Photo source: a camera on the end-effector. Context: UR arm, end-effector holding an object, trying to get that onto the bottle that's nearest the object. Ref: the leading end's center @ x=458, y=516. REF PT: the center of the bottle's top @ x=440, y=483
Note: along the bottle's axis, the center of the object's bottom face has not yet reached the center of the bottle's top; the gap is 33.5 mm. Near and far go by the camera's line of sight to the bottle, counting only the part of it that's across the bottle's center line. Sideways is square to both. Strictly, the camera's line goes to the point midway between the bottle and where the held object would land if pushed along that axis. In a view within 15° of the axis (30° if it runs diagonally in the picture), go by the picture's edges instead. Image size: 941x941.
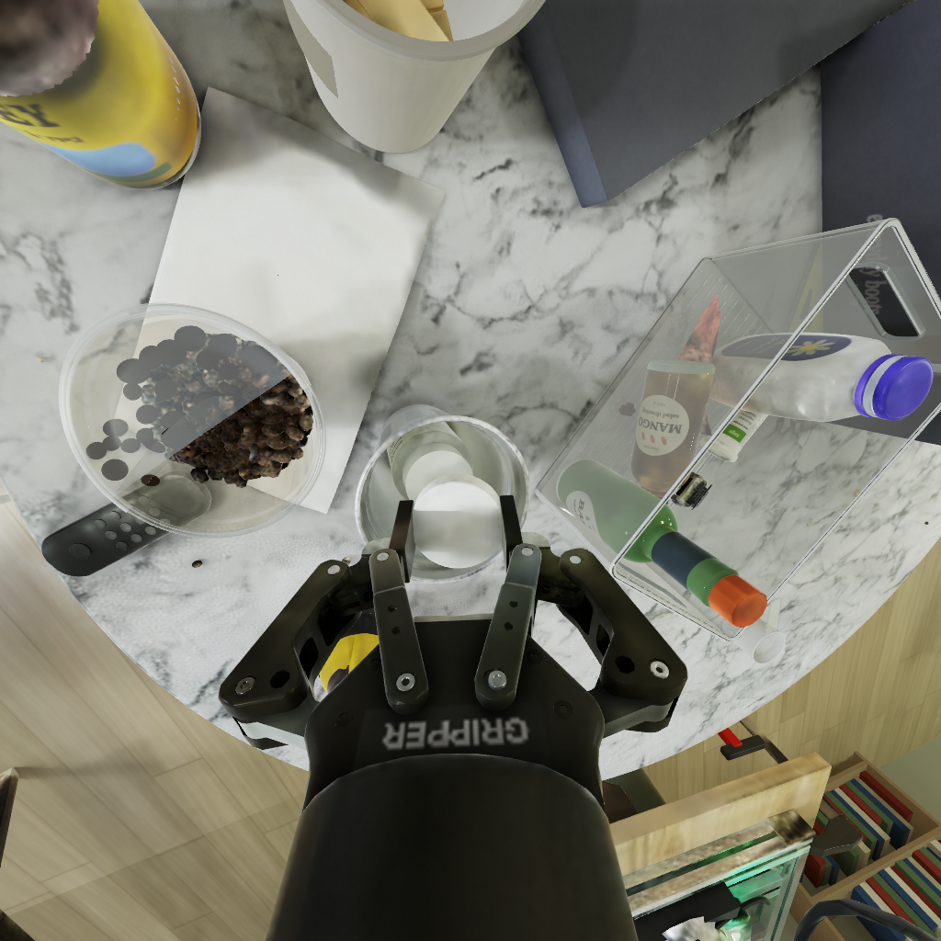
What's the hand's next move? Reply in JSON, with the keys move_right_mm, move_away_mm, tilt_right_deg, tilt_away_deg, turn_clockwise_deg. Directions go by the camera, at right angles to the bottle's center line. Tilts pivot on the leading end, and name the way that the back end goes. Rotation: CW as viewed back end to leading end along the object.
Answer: {"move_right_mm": -0.7, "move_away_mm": -6.5, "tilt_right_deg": 12, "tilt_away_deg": 9, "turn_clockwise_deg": 0}
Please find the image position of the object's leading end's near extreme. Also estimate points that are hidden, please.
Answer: x=440, y=476
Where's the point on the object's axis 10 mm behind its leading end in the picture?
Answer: x=457, y=524
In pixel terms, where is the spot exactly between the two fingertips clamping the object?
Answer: x=458, y=510
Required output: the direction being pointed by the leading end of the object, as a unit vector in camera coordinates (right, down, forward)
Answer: [0.01, -0.29, 0.96]
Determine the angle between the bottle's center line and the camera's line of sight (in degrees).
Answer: 24°
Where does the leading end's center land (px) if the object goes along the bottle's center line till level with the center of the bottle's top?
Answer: x=445, y=491
